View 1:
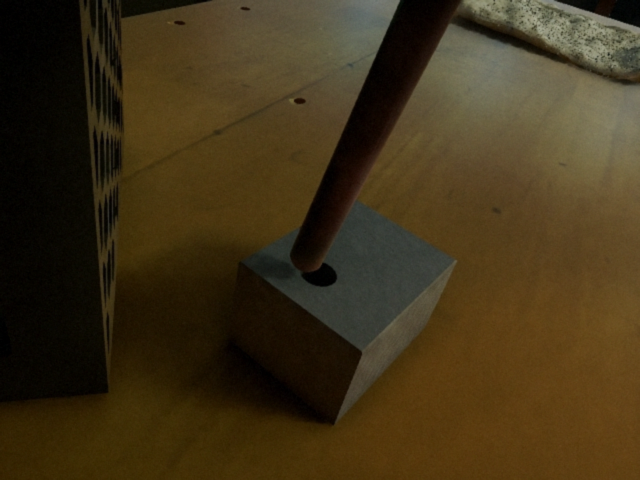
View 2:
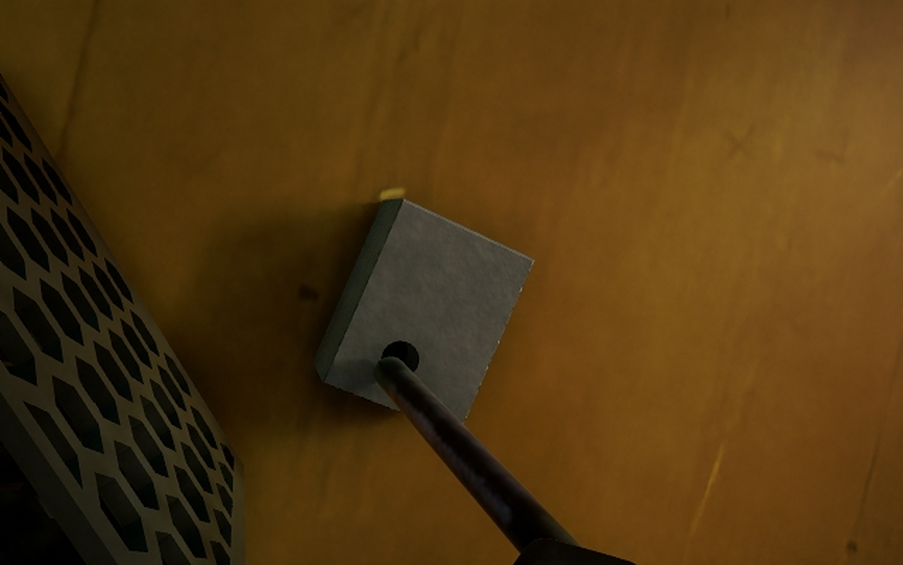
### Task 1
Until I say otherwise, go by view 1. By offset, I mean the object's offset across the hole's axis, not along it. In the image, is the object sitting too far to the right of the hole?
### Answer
No
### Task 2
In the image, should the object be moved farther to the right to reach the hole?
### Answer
Yes
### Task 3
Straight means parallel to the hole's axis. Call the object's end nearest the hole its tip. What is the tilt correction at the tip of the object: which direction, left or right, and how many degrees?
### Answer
Right, 7.5°
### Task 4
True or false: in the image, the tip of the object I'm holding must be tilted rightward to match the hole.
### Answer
True
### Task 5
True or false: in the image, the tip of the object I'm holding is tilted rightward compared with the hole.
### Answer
False
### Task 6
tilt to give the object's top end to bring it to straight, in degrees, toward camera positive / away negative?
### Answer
-11.2°
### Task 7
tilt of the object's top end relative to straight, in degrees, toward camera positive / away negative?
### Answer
+11.2°
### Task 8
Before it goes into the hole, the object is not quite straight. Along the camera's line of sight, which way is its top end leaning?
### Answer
Toward the camera
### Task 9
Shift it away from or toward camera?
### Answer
Away
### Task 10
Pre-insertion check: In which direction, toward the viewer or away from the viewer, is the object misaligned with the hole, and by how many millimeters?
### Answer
Toward the viewer, 1 mm
